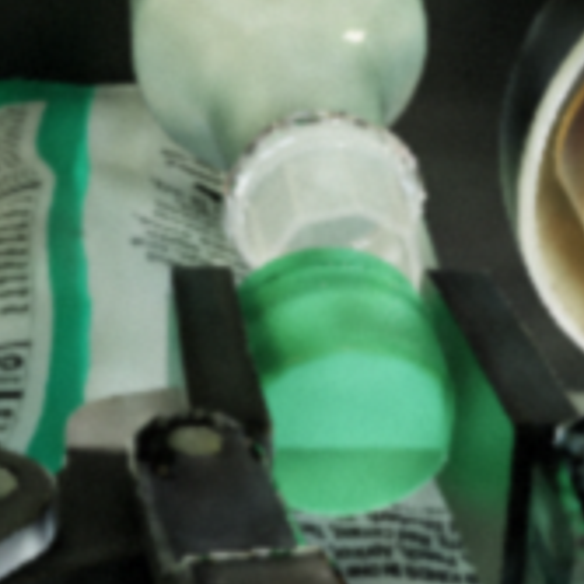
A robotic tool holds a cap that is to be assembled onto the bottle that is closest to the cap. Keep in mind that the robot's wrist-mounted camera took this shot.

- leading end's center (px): (320, 332)

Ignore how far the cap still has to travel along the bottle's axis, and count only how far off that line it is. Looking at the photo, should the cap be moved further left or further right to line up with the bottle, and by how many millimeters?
Further right, 4.2 mm

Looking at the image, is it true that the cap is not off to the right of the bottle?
Yes
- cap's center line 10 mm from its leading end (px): (333, 386)

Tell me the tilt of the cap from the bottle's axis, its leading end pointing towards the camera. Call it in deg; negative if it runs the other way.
+1
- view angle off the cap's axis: 39 degrees
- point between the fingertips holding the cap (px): (321, 342)

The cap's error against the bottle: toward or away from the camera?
Away

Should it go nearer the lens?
Yes
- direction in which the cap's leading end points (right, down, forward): [-0.01, -0.47, 0.88]

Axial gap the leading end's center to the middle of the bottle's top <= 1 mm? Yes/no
no
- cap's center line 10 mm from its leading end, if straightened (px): (333, 385)
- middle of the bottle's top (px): (341, 275)
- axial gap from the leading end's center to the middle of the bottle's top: 7.0 mm
